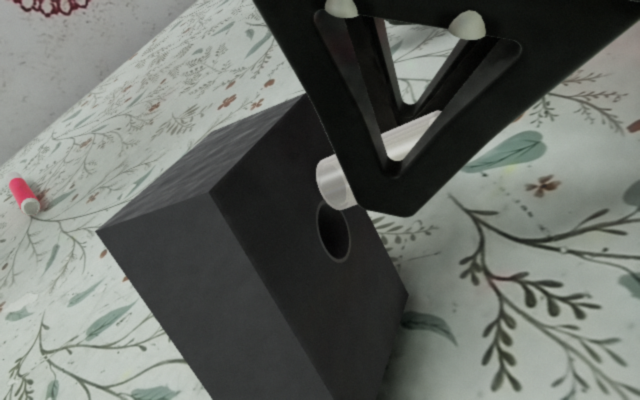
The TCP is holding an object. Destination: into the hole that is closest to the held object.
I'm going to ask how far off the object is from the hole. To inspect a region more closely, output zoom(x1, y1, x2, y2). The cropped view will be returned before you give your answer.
zoom(220, 60, 470, 310)
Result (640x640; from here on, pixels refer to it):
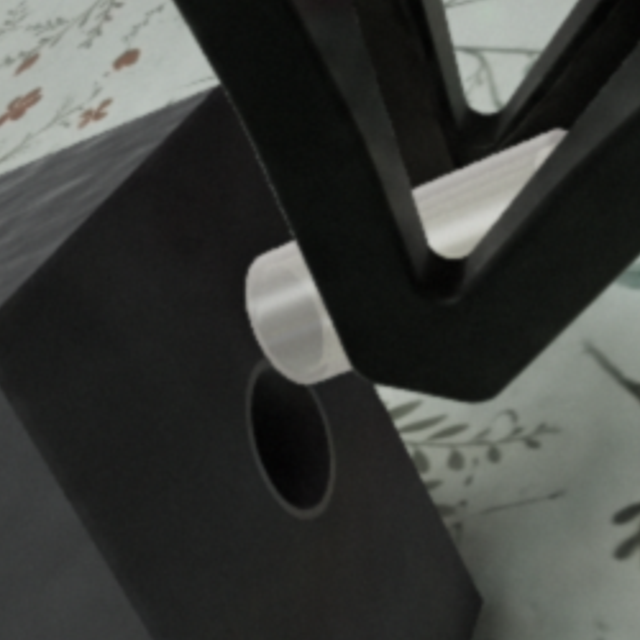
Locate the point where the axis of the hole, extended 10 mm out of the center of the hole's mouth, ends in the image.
[371, 415]
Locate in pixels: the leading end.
[288, 318]
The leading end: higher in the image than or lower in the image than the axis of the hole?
higher
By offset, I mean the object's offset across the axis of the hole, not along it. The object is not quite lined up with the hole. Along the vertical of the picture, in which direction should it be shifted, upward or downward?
Downward
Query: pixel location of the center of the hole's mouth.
[292, 436]
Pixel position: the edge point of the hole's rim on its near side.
[256, 449]
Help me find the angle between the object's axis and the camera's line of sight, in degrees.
58°
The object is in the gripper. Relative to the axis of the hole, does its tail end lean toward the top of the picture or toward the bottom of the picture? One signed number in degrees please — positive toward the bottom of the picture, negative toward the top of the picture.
-4
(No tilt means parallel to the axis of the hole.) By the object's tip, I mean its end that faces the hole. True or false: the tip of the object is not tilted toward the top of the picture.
True
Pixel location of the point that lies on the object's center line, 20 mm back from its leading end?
[443, 256]
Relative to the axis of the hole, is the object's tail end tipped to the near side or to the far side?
near side
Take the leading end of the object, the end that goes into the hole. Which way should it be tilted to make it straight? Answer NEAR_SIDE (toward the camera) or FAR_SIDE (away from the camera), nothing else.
NEAR_SIDE
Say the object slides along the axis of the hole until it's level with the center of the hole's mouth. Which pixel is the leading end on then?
[265, 326]
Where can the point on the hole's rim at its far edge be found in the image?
[324, 424]
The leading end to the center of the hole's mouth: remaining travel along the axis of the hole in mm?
3.0 mm
